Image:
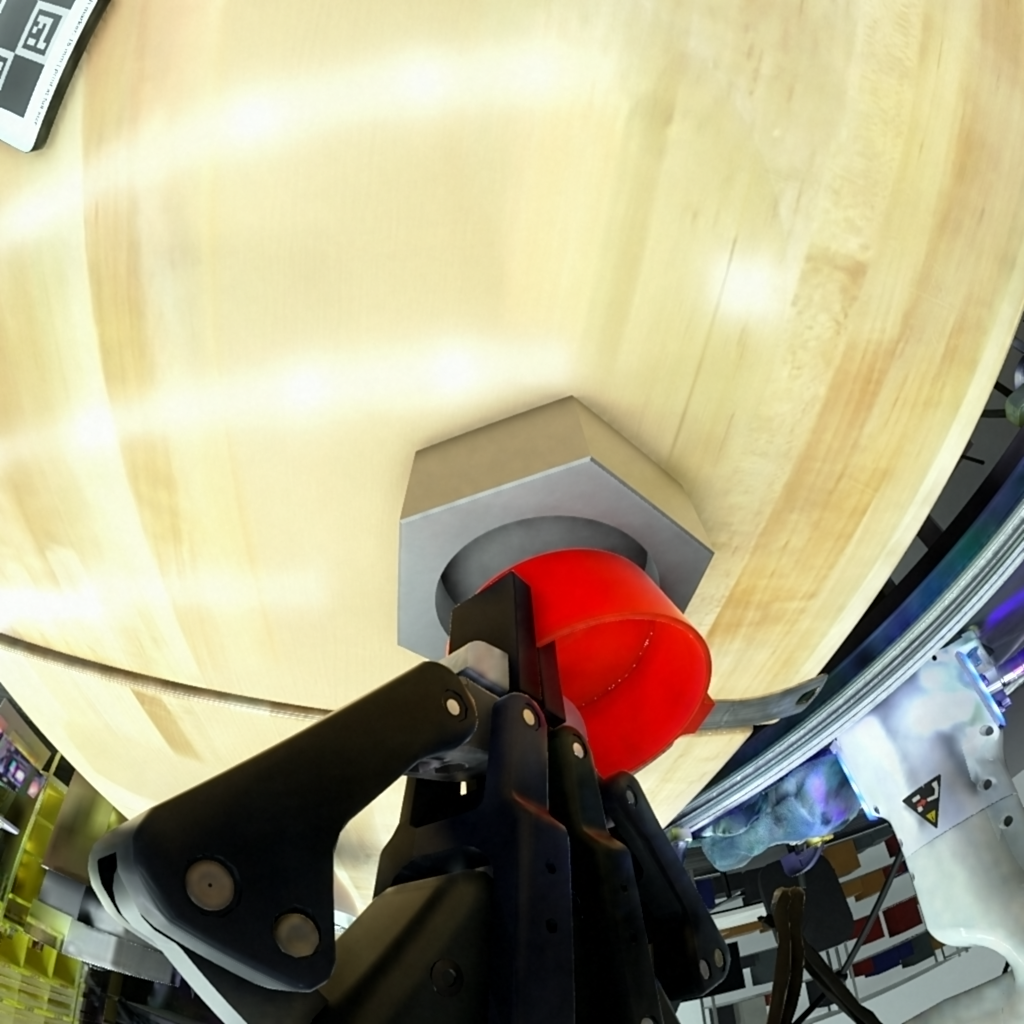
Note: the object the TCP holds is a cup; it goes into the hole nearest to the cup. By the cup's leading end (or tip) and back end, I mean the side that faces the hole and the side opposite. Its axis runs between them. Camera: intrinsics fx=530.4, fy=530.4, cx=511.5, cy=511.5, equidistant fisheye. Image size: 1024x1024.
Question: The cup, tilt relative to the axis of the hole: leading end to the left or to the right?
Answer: left

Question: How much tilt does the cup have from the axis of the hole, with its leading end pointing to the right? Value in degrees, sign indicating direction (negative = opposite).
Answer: -13

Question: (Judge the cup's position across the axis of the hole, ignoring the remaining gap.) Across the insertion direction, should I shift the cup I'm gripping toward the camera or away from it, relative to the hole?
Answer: I should shift it toward the camera.

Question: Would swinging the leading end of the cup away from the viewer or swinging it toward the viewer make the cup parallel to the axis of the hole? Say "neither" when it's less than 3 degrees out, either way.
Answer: toward

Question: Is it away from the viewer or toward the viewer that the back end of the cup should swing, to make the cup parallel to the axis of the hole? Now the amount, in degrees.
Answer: 8 degrees away

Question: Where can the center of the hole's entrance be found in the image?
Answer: (548, 605)

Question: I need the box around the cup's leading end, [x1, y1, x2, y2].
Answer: [447, 546, 654, 714]

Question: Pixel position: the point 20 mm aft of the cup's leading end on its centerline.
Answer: (576, 683)

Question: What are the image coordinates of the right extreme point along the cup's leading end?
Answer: (654, 611)

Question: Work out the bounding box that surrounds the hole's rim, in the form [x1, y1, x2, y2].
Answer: [434, 516, 659, 672]

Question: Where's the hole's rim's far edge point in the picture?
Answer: (555, 671)

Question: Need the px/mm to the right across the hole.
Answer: 3.1

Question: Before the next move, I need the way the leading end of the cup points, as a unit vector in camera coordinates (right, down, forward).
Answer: [-0.24, -0.44, 0.86]

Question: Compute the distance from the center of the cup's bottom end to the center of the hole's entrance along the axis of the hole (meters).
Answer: 0.009

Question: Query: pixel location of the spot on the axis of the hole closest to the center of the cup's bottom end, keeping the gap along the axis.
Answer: (550, 627)

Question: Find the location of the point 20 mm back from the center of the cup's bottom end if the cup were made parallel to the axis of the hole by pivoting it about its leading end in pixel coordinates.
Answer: (561, 692)

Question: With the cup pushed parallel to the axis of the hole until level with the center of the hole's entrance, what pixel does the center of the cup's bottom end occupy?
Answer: (553, 619)
